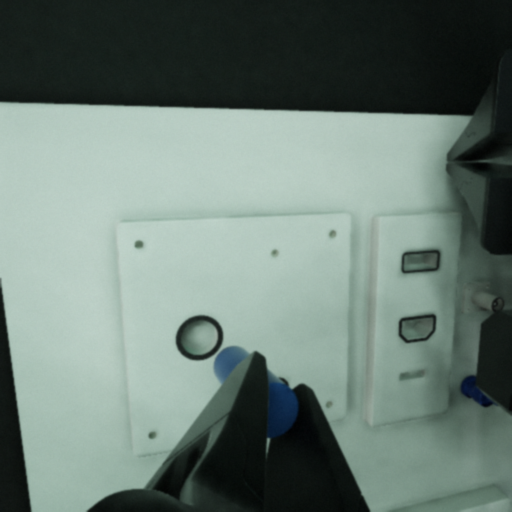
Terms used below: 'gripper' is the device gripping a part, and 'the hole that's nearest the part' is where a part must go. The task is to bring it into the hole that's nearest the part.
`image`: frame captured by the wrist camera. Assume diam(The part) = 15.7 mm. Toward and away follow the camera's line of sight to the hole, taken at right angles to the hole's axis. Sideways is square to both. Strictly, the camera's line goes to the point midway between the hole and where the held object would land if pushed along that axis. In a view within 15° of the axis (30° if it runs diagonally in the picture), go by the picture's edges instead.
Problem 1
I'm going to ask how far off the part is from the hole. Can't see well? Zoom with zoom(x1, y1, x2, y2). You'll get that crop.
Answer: zoom(110, 280, 330, 500)
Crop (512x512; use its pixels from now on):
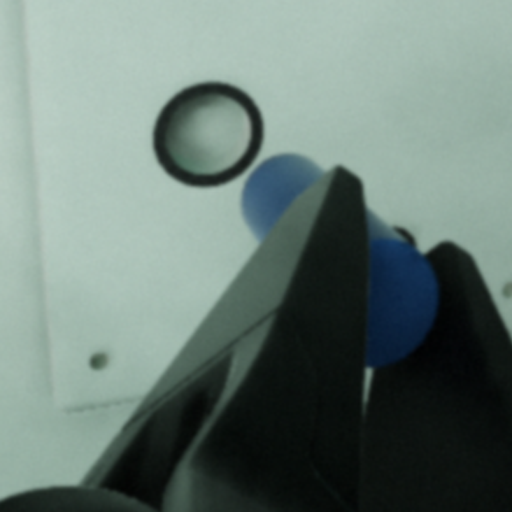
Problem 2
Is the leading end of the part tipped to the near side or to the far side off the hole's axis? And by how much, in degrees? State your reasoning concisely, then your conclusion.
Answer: If it were straight, the part would be seen about 28° from end-on
It's seen about 20° from end-on
Its rear end leans 28 - 20 = 8° to the near side, so its leading end points to the far side
Answer: Far side, 8 degrees
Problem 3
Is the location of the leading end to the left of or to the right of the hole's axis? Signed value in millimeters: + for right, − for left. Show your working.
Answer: Leading end at (285, 198), hole at (209, 135)
Gap along the axis ≈ 32.4 mm
Pushed straight in, it lands at (251, 130)
Its miss has a component of 40.3 px right
Scale that way ≈ 5.07 px/mm
Offset = 40.3 / 5.07 = 7.9 mm
Answer: 7.9
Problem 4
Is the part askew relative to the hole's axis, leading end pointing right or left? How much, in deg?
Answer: Left, 5 degrees
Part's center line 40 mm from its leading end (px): (357, 279)
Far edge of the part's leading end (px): (304, 239)
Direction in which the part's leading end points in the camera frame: [-0.29, -0.01, 0.96]
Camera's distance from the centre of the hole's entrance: 19.8 cm
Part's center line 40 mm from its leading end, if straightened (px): (351, 328)
